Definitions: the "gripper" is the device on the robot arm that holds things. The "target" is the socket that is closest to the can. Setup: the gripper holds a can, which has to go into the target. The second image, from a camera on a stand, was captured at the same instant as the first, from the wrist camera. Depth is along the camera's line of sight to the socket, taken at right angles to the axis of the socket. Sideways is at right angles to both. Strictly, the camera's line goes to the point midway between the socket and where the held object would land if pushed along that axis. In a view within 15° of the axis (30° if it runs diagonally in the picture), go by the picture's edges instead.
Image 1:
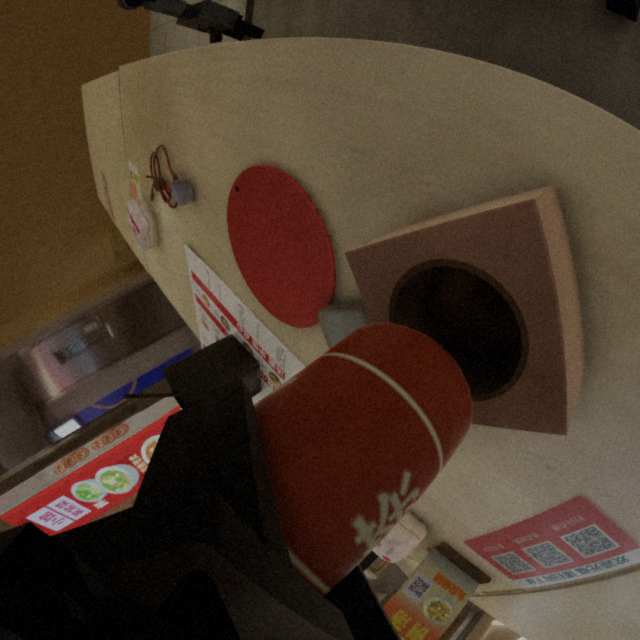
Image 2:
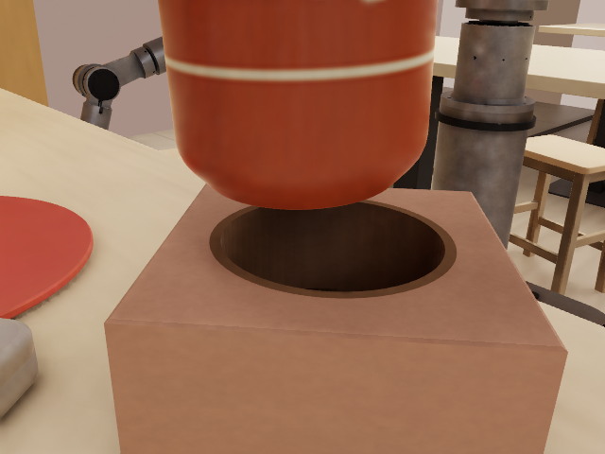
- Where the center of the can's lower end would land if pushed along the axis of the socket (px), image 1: (441, 351)
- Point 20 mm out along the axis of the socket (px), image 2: (335, 174)
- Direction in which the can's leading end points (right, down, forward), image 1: [0.72, -0.48, 0.51]
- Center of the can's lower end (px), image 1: (416, 377)

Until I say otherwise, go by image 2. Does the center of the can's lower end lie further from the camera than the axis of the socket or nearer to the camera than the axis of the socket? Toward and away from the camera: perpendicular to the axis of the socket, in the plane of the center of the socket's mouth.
Nearer

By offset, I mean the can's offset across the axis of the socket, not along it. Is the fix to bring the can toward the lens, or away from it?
Away from the lens, 7.9 mm.

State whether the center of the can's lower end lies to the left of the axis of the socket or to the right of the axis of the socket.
Left

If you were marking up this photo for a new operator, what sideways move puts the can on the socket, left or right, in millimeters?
Right, 9.3 mm
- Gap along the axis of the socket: 22.6 mm
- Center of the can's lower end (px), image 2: (302, 172)
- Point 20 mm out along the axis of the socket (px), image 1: (431, 358)
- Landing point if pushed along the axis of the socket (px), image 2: (300, 247)
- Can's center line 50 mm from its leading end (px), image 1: (337, 454)

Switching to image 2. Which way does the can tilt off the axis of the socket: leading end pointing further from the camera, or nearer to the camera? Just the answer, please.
Further

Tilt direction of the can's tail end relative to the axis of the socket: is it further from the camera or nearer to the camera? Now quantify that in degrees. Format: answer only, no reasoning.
Nearer, 3°
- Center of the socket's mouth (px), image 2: (332, 237)
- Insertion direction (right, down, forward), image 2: [-0.02, 0.92, 0.39]

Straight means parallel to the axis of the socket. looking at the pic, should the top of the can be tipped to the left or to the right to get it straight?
right
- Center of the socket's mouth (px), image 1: (452, 336)
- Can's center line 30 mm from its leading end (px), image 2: (299, 60)

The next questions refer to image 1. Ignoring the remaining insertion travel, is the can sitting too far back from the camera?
Yes.

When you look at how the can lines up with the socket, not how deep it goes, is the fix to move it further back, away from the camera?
No
